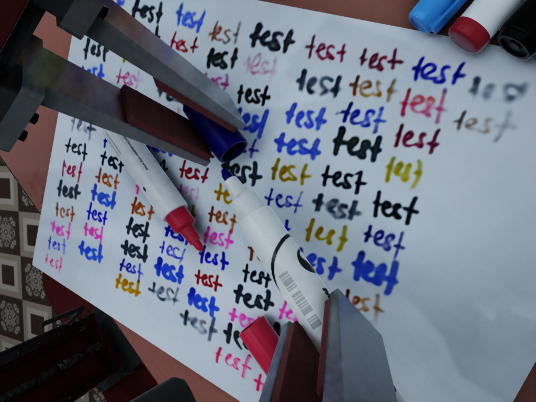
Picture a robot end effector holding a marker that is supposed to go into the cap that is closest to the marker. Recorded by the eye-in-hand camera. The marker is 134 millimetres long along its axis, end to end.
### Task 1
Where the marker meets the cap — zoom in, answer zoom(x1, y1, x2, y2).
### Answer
zoom(170, 80, 300, 210)
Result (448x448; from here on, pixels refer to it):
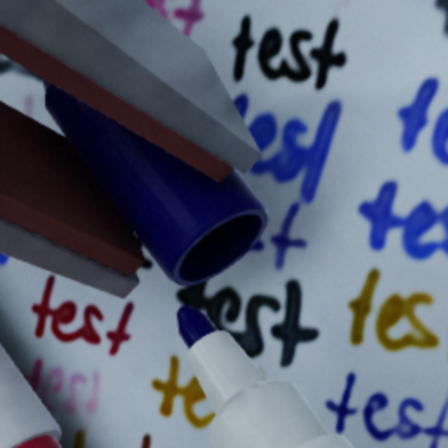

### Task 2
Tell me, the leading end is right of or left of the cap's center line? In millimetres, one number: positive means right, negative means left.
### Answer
-8.8

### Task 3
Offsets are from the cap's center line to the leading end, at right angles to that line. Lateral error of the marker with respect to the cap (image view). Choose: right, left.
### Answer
Left

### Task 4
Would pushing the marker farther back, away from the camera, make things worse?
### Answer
No

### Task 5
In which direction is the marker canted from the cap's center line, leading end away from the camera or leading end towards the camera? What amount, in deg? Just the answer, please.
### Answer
6° away

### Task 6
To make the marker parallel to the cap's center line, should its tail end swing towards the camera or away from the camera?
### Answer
Away

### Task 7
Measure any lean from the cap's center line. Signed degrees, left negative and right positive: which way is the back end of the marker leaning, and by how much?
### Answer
-2°

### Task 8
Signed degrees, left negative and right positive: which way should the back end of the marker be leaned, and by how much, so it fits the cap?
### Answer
+2°
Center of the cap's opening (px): (220, 248)
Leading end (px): (180, 306)
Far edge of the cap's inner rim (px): (230, 263)
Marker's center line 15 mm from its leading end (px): (241, 396)
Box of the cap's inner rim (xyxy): [179, 214, 261, 281]
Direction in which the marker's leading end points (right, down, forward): [-0.54, -0.78, 0.30]
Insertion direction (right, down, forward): [-0.59, -0.78, 0.20]
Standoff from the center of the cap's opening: 6.0 mm
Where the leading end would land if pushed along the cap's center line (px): (154, 270)
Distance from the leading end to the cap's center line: 11.5 mm
